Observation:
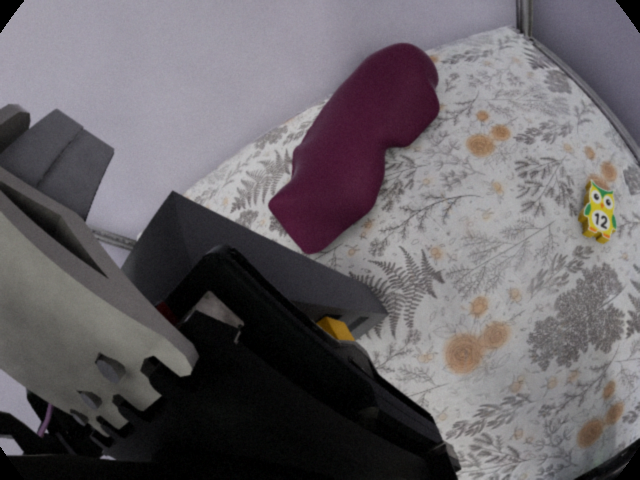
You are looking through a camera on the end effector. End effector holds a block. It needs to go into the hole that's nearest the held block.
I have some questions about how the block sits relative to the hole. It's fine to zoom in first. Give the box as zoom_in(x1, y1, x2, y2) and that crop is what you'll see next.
zoom_in(280, 280, 380, 380)
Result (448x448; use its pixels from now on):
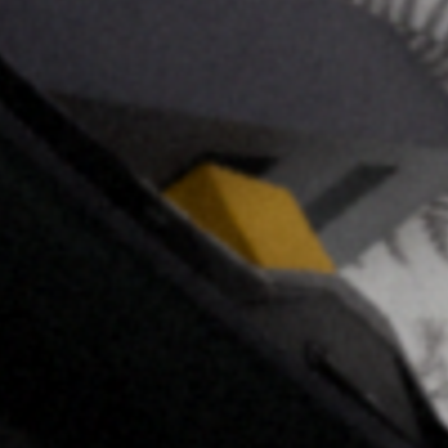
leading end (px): (183, 222)
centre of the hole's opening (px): (175, 210)
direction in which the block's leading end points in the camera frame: [-0.42, -0.64, 0.64]
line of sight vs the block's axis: 67°
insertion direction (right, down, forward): [-0.52, -0.69, 0.51]
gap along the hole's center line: 3.8 mm
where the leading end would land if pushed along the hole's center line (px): (169, 201)
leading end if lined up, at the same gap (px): (187, 231)
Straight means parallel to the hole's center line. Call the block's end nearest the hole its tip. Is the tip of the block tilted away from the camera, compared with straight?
Yes
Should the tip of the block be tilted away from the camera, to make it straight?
No
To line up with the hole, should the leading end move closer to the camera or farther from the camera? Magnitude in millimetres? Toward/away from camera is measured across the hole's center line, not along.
Unclear from this view: somewhere between 1.0 mm closer and 11.0 mm farther. A closer look or another angle would help.
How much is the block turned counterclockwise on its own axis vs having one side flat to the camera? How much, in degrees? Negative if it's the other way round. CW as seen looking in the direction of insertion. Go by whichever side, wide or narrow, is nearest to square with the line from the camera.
24
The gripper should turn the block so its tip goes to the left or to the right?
So the tip goes to the left.
